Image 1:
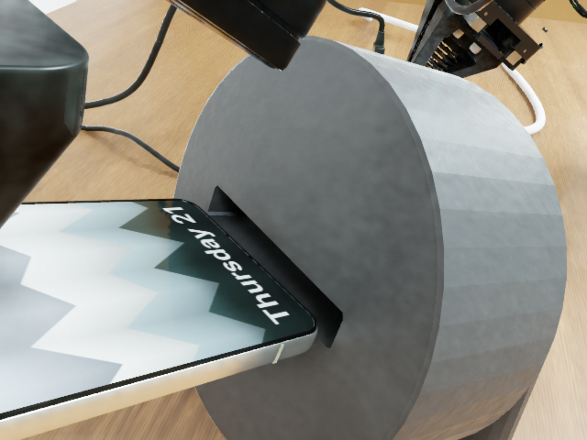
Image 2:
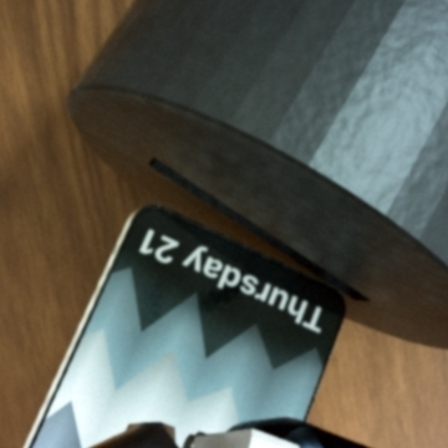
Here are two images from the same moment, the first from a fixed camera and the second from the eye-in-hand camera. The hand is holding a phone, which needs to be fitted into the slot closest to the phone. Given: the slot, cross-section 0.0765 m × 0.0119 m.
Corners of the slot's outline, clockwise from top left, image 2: (153, 156), (373, 301), (354, 300), (147, 164)
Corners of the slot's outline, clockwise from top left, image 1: (216, 184), (345, 314), (329, 350), (207, 213)
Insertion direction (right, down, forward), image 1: [0.78, 0.02, 0.62]

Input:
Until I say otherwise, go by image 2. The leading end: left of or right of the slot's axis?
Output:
Left
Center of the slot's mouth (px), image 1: (265, 256)
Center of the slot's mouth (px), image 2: (259, 232)

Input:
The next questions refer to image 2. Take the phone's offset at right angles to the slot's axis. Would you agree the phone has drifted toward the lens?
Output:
No

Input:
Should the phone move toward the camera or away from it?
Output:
toward
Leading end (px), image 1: (249, 265)
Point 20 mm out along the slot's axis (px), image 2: (225, 290)
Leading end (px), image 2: (248, 246)
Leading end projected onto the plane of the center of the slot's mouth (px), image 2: (256, 233)

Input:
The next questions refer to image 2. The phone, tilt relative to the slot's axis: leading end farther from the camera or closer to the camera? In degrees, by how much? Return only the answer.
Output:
Closer, 2 degrees
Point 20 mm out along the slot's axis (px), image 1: (208, 257)
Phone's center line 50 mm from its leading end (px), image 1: (96, 285)

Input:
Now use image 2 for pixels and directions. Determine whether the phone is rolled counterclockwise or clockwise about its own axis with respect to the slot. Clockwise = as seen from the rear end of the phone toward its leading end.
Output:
Clockwise
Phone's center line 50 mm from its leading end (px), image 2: (182, 407)

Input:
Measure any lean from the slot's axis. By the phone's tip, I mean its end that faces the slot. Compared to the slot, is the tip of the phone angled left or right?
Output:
Left.

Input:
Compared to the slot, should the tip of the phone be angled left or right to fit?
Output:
Right.
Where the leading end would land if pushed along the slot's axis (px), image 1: (262, 264)
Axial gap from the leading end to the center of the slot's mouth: 4.7 mm

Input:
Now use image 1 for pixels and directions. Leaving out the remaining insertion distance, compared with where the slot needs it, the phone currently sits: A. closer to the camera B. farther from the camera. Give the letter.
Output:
B

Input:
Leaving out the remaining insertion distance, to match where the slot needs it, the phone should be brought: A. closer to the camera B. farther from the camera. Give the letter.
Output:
A
